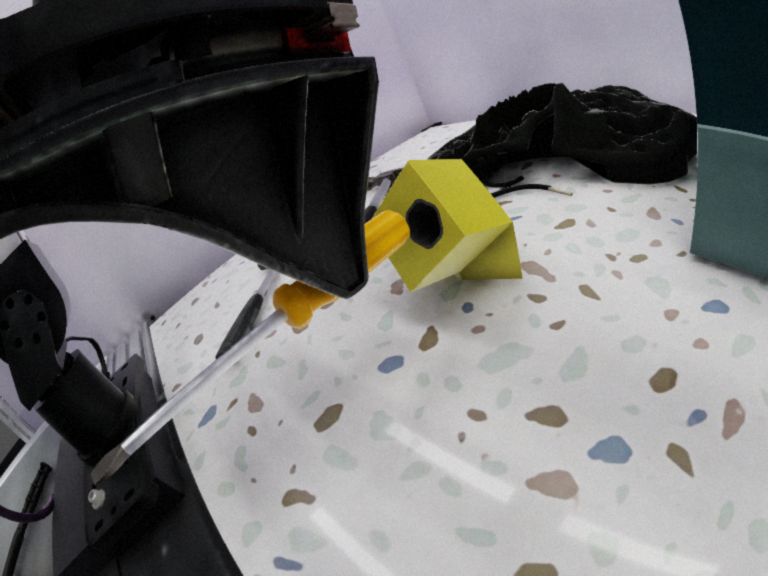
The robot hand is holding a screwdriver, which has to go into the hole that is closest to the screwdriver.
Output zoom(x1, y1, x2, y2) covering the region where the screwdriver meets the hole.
zoom(270, 150, 500, 380)
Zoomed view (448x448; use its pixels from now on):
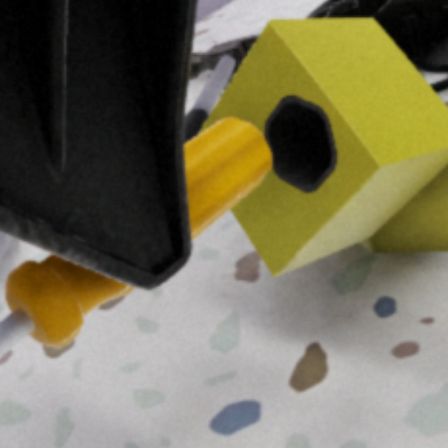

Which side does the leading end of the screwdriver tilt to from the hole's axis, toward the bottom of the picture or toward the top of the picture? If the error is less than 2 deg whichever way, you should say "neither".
up

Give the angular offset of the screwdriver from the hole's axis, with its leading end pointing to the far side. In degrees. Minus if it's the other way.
3.1

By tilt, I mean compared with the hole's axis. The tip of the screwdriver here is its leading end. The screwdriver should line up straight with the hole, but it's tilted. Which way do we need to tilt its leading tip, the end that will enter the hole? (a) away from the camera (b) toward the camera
b

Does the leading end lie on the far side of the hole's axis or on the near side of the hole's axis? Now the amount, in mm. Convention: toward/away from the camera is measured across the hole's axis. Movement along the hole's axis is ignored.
far side, 0.5 mm
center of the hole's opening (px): [299, 144]
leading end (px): [245, 147]
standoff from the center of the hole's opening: 17.7 mm
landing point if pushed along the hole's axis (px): [296, 136]
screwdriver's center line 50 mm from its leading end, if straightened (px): [58, 193]
